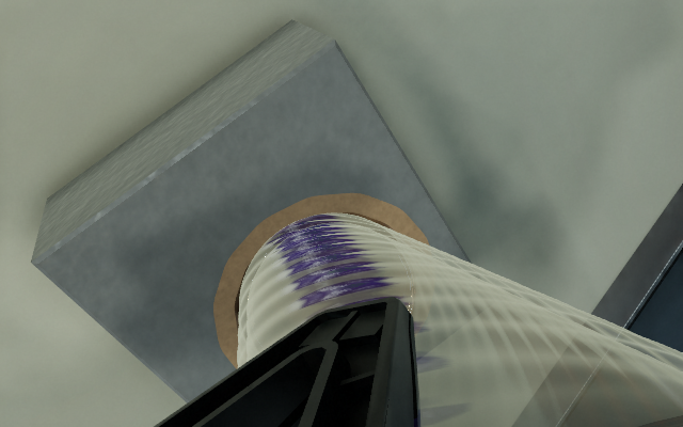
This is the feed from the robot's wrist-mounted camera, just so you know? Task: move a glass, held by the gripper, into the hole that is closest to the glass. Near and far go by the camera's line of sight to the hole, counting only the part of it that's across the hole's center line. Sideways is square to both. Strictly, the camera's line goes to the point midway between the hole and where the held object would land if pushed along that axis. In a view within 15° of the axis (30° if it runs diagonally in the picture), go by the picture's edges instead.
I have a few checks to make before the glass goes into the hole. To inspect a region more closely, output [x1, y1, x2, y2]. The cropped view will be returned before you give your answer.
[160, 67, 520, 427]
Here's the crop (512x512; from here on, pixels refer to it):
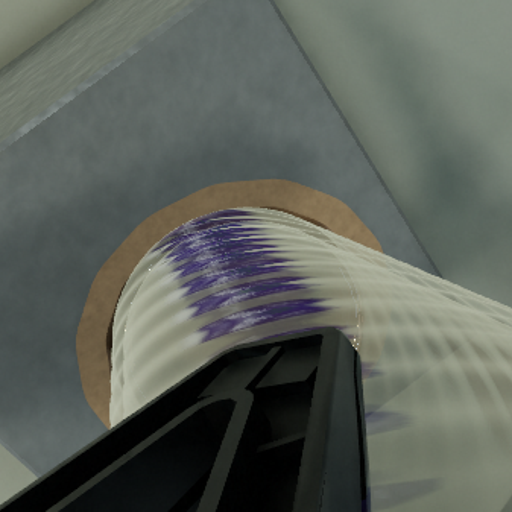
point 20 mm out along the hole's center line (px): (270, 379)
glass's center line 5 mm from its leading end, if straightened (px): (247, 342)
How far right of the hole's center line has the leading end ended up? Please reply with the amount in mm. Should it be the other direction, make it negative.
-0.1
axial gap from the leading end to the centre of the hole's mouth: 5.6 mm
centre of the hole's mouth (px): (242, 333)
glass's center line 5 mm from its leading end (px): (245, 339)
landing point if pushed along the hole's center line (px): (233, 319)
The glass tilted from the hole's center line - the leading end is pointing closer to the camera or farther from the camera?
farther
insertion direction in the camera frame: [-0.31, -0.38, 0.87]
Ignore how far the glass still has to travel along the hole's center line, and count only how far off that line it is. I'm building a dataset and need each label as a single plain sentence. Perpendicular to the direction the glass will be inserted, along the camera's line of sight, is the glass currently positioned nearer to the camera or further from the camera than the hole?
It is positioned nearer to the camera.
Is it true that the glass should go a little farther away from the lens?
Yes
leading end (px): (241, 331)
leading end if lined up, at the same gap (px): (249, 345)
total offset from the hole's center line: 4.5 mm
